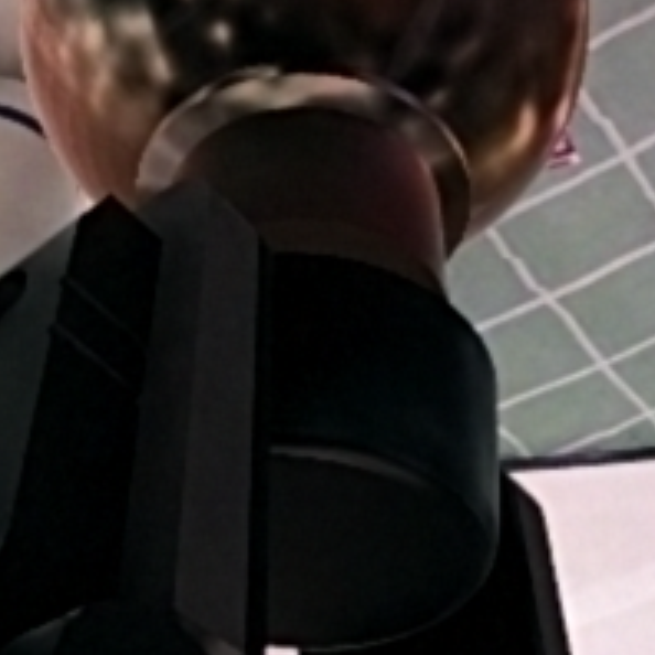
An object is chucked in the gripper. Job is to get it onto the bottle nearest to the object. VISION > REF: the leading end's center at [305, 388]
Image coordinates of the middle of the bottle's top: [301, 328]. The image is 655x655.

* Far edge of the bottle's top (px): [301, 419]
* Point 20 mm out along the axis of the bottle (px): [300, 532]
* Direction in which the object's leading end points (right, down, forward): [0.10, -0.67, 0.74]
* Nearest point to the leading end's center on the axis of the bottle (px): [301, 386]
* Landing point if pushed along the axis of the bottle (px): [305, 329]
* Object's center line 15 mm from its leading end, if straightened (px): [304, 548]

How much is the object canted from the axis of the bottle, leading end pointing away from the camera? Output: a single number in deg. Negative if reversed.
1.2

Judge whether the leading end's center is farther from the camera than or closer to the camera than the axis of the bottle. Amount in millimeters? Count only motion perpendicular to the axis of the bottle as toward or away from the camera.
0 mm

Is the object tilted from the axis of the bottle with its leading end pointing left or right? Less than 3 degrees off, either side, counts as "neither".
Right

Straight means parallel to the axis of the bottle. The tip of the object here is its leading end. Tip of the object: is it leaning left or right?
Right.
